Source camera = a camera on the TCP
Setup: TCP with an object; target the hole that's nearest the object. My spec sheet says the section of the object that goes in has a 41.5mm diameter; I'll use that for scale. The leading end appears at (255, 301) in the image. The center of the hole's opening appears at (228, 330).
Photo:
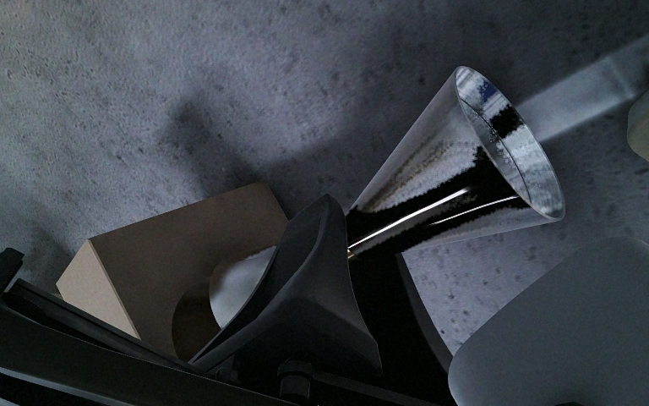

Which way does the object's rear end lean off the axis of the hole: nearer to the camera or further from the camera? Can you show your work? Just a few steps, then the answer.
If it were straight, the object would be seen about 34° from end-on
It's seen about 43° from end-on
Its rear end leans 43 - 34 = 9° further from the camera, so its leading end points nearer to the camera
Final answer: further
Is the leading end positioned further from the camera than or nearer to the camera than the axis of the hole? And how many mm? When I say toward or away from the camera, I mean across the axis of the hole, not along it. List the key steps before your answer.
Leading end at (255, 301), hole at (228, 330)
Gap along the axis ≈ 5.2 mm
Pushed straight in, it lands at (249, 305)
Its miss has a component of 30.7 px further from the camera
Scale that way ≈ 2.29 px/mm
Offset = 30.7 / 2.29 = 13.4 mm
Final answer: further, 13.4 mm
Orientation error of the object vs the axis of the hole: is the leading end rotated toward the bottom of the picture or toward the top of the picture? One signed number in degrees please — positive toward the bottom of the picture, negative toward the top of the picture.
1
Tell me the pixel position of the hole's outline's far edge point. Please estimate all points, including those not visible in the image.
(269, 306)
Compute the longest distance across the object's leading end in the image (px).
108 px
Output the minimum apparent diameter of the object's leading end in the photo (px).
81 px
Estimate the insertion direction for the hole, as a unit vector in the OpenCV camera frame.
[-0.59, 0.43, 0.69]
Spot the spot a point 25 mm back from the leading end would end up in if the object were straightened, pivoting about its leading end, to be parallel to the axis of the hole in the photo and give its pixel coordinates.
(290, 280)
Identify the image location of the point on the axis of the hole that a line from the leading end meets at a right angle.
(234, 327)
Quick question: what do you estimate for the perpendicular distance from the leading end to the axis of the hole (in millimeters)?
14.1 mm
